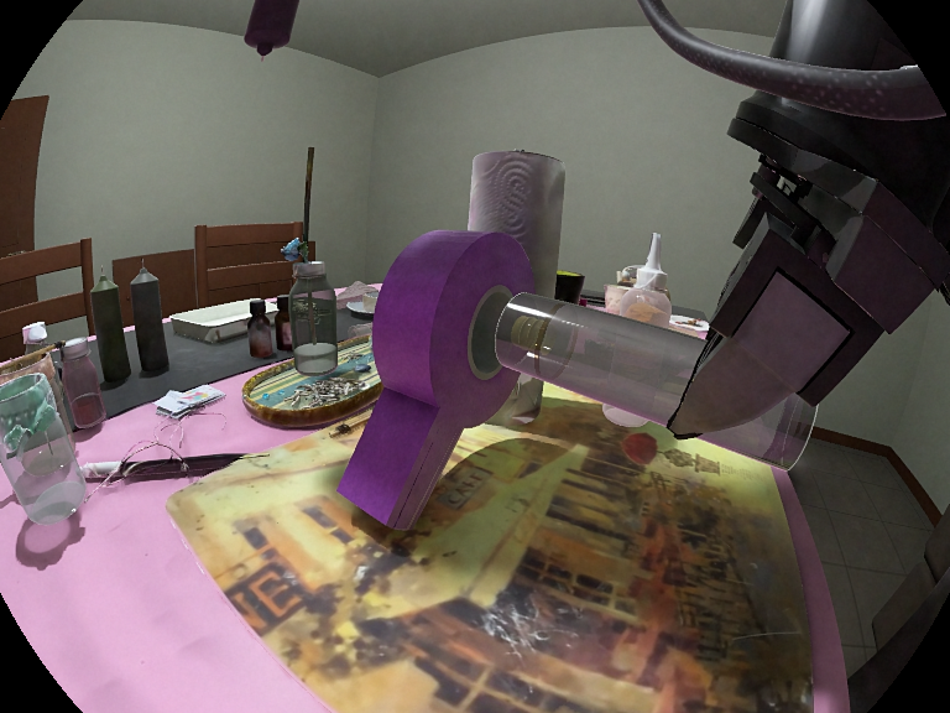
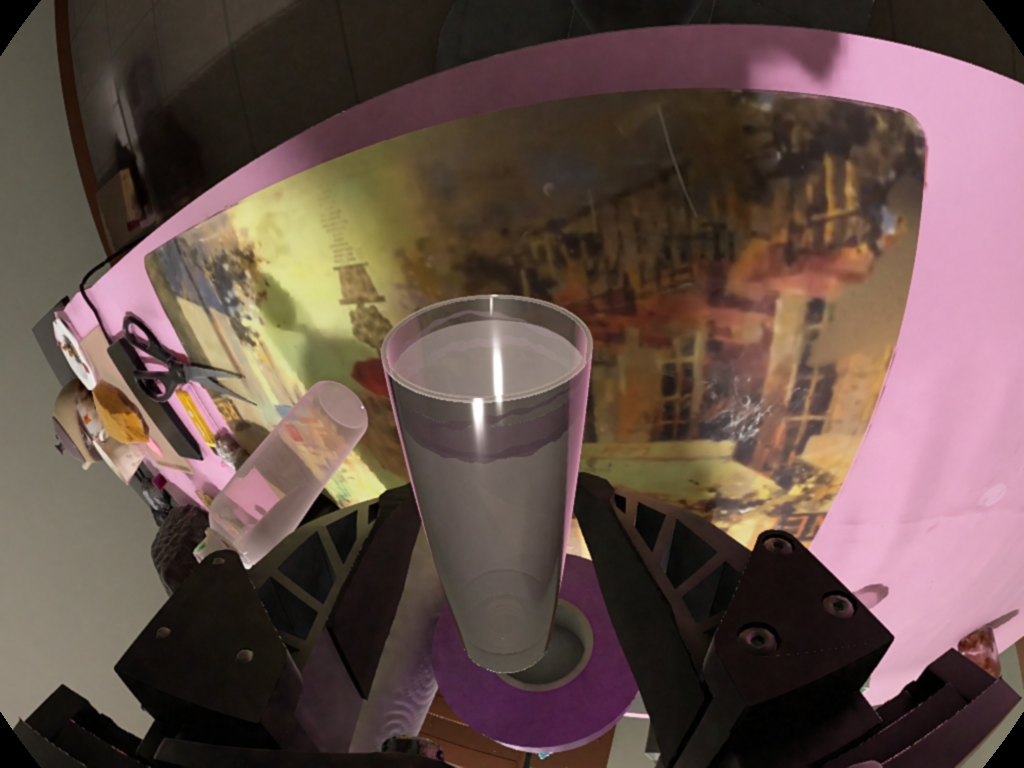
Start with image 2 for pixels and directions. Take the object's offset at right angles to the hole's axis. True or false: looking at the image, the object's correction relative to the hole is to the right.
True
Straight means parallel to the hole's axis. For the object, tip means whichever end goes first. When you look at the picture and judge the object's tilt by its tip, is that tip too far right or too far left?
The tip is too far left.
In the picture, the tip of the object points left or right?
left
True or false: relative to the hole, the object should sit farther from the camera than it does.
False
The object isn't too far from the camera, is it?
Yes, it is.
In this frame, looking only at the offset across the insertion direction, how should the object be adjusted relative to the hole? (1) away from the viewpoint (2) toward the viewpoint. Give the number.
2
